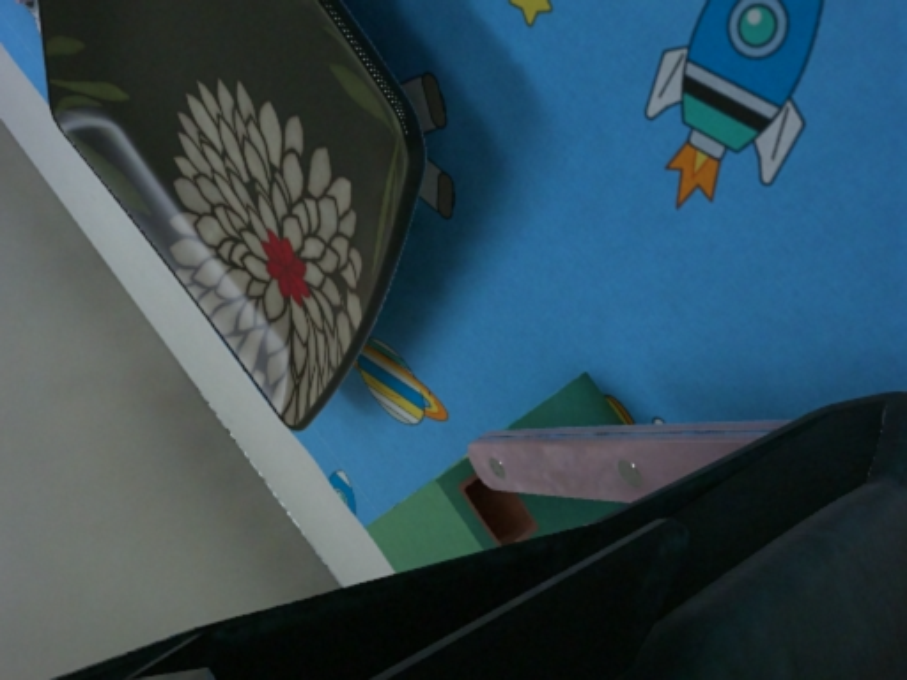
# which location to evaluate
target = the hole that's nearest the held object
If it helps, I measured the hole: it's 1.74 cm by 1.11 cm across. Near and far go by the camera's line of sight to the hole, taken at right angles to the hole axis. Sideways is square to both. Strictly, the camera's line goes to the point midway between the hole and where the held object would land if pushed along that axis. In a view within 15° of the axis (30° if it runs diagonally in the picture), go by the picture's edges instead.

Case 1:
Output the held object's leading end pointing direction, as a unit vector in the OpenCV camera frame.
[-0.45, 0.12, 0.89]
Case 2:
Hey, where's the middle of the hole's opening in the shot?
(498, 507)
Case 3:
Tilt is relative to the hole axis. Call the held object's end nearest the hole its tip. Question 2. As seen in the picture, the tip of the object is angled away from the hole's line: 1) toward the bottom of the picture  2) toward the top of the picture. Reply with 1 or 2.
2
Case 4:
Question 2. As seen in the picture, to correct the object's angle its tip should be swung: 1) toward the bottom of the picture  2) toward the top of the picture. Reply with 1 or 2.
1
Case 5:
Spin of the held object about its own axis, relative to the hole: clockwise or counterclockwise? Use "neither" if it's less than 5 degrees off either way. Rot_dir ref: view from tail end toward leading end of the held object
neither
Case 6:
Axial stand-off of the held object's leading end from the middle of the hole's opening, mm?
8.9 mm
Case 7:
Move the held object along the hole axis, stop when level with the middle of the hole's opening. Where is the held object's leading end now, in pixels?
(467, 469)
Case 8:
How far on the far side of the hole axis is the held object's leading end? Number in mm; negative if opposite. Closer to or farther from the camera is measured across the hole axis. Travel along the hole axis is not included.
-2.7
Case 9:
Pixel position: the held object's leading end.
(482, 460)
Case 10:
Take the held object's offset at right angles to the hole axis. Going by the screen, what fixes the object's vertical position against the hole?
Bring it lower
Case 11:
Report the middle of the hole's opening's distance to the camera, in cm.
20.1 cm
